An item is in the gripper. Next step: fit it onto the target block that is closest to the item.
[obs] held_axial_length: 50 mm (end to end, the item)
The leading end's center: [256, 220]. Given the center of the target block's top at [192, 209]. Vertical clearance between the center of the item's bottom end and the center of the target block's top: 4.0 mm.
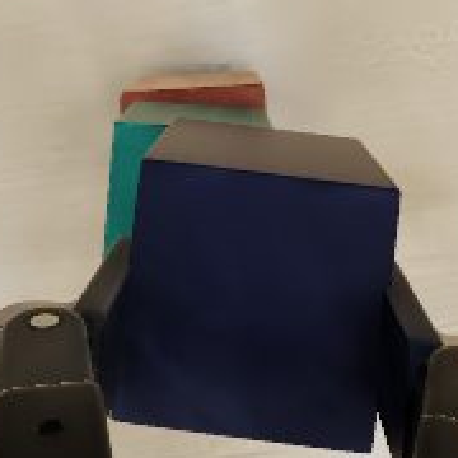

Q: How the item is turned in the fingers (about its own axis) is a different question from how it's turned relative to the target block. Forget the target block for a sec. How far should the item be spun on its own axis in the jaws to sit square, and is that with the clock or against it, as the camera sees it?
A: 2.3 degrees against the clock
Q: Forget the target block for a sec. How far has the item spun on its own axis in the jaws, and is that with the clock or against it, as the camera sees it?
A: 2.3 degrees with the clock
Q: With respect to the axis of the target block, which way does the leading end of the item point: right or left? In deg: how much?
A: right, 3.4°
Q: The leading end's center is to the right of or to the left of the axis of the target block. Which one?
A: right
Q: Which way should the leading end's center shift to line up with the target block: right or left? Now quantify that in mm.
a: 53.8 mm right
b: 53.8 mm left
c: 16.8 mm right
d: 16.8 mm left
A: d
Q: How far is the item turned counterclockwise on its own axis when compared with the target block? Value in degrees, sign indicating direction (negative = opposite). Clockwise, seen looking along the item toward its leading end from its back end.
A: -2.8
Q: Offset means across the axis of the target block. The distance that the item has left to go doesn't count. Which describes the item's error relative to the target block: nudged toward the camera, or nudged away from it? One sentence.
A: It's nudged away from the camera.
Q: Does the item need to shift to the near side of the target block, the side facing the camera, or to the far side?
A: near
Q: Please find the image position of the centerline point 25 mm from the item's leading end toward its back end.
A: [256, 255]
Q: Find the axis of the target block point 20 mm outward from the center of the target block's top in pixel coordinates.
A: [189, 234]
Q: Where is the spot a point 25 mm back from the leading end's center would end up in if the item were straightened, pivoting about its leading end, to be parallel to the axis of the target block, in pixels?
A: [263, 255]
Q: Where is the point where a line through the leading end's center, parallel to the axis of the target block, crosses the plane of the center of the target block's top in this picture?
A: [255, 215]
